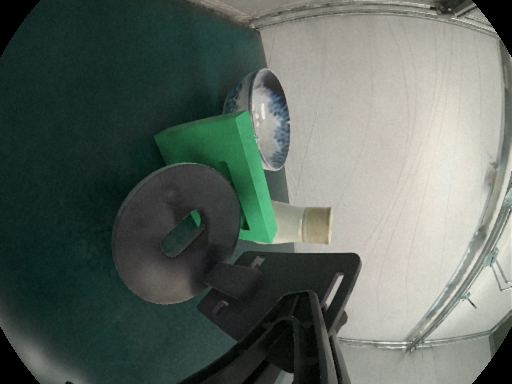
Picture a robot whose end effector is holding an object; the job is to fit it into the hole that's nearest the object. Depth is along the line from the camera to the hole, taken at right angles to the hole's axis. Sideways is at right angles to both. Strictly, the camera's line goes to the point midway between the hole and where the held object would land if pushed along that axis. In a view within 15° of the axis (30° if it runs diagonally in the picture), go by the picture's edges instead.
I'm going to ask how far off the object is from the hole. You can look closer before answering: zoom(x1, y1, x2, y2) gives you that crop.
zoom(80, 60, 350, 330)
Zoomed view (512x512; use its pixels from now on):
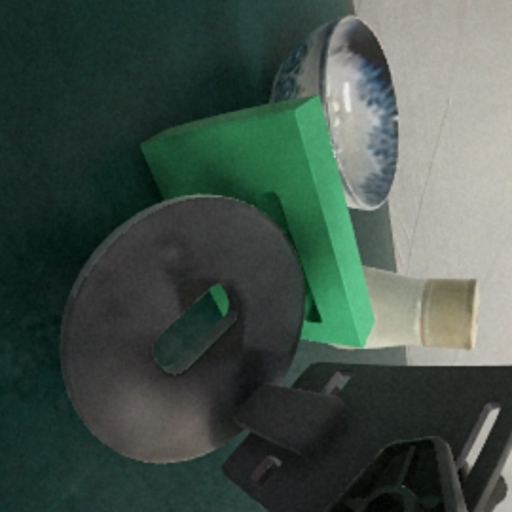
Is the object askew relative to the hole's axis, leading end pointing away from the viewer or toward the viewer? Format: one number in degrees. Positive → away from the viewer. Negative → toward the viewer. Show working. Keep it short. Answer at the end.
If it were straight, the object would be seen about 48° from end-on
It's seen about 60° from end-on
Its back end leans 60 - 48 = 12° away from the viewer, so its leading end points toward the viewer
Answer: -12
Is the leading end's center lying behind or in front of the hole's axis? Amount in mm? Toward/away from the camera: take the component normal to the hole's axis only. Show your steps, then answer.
Leading end at (292,254), hole at (291,265)
Gap along the axis ≈ 3.3 mm
Pushed straight in, it lands at (296,249)
Its miss has a component of 15.9 px toward the viewer
Scale that way ≈ 1.81 px/mm
Offset = 15.9 / 1.81 = 8.8 mm
Answer: 8.8 mm in front
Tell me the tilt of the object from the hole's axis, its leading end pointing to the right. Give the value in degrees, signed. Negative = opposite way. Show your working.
Leading end at (292,254)
50 mm back along its center line: (189,353)
If it were straight, that would be at (214,363)
The difference has a component of 27.9 px to the left
At about 3.49 px/mm, that's 27.9 / 3.49 = 8.0 mm
Its back end leans asin(8.0 / 50) = 9° that way, so its leading end points to the right
Answer: 9
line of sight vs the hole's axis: 49 degrees
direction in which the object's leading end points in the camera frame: [0.57, -0.58, 0.58]
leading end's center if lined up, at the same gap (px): (287,270)
